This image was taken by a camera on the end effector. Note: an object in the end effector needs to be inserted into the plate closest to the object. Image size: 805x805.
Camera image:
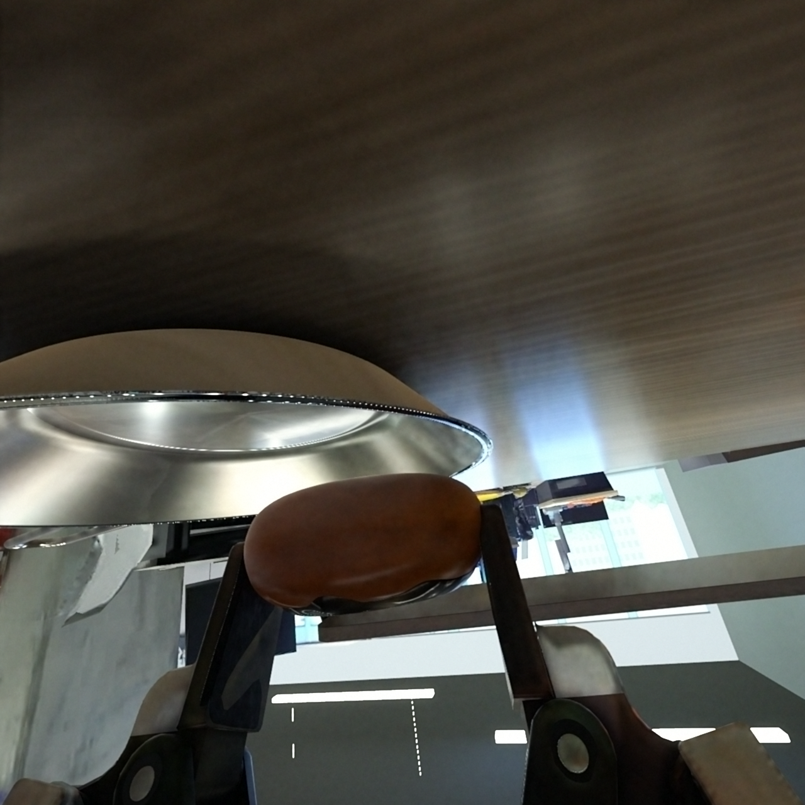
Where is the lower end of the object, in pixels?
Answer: x=366, y=493

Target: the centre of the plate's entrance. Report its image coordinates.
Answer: x=240, y=491

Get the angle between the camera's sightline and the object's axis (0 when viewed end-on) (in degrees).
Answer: 81°

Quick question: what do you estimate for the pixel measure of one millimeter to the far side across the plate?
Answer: 0.8

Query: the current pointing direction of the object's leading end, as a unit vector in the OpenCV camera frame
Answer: [-0.14, -0.91, 0.39]

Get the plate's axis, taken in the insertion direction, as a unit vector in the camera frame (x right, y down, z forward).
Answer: [-0.13, -0.93, 0.35]

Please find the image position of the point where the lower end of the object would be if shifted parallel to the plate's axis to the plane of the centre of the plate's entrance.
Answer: x=365, y=478
